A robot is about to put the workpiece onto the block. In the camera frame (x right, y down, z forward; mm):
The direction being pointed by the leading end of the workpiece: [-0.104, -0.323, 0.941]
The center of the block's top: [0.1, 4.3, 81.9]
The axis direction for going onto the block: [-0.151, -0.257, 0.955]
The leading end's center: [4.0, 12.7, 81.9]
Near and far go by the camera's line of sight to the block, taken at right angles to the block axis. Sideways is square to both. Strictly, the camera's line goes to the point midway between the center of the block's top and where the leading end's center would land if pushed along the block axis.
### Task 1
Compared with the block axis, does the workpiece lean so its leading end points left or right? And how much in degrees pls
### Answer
right, 4.1 degrees

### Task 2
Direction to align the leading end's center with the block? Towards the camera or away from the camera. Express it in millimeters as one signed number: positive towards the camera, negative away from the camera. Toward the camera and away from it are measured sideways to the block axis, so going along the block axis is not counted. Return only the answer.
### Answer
8.9

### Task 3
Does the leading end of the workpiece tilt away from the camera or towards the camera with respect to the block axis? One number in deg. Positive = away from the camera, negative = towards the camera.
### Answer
-2.4
